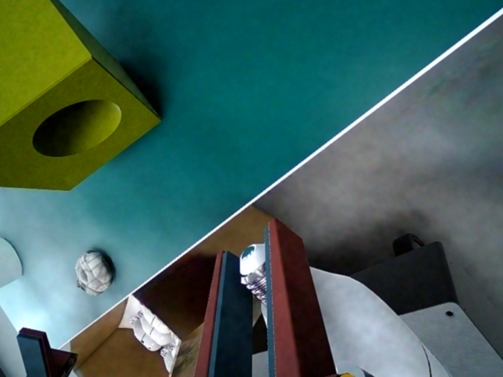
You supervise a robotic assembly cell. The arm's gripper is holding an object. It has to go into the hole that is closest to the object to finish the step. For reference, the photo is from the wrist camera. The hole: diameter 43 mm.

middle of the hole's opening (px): (81, 130)
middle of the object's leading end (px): (247, 251)
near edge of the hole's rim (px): (59, 109)
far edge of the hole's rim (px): (97, 144)
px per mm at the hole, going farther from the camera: 1.2
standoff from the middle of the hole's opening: 98 mm
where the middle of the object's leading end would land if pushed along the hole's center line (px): (127, 93)

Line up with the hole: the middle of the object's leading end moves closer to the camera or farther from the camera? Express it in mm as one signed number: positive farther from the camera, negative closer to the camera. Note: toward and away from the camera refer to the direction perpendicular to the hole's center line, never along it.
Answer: 8

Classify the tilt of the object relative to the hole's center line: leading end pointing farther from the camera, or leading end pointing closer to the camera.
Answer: closer

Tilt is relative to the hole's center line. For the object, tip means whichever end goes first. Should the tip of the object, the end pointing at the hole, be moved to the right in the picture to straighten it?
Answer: Yes

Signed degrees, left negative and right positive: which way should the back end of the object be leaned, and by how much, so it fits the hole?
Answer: -9°
